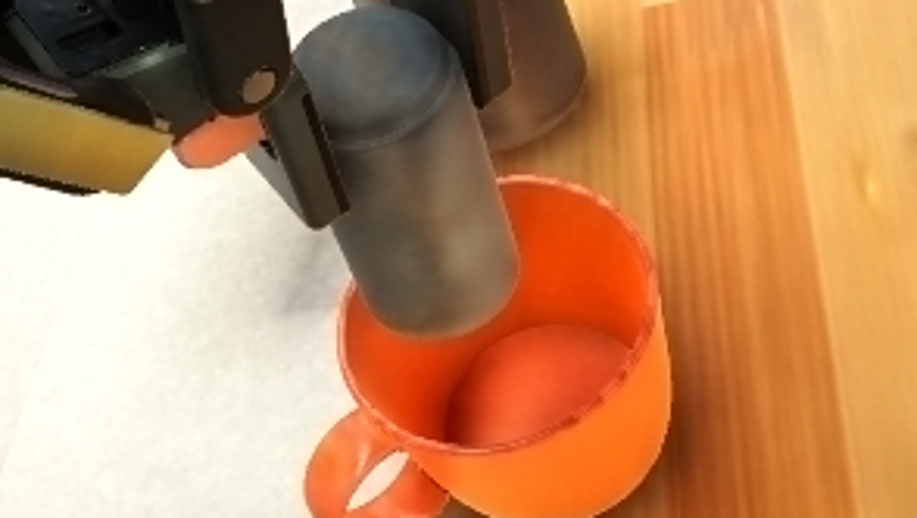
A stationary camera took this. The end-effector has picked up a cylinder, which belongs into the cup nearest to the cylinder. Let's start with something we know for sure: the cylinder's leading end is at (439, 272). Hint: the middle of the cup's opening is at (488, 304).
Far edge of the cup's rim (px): (433, 204)
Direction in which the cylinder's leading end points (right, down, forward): [0.30, 0.65, 0.70]
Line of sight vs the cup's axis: 38°
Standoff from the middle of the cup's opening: 9 mm
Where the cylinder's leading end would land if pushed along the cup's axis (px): (456, 302)
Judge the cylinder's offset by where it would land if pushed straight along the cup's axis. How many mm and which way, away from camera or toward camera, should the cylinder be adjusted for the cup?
4 mm toward the camera.
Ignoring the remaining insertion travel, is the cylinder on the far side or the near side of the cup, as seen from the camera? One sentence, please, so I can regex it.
It is on the far side.
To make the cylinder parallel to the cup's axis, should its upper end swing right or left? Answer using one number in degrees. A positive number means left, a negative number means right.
5
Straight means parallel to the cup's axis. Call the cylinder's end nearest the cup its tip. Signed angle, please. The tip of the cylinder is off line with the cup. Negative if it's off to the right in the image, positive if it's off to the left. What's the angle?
5°
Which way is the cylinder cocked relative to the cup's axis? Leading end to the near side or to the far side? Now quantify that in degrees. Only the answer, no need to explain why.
Far side, 5°
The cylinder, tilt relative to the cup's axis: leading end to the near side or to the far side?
Far side
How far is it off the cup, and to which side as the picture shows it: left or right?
5 mm to the left
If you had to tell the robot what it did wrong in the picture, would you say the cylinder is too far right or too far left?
I'd say it's too far left.
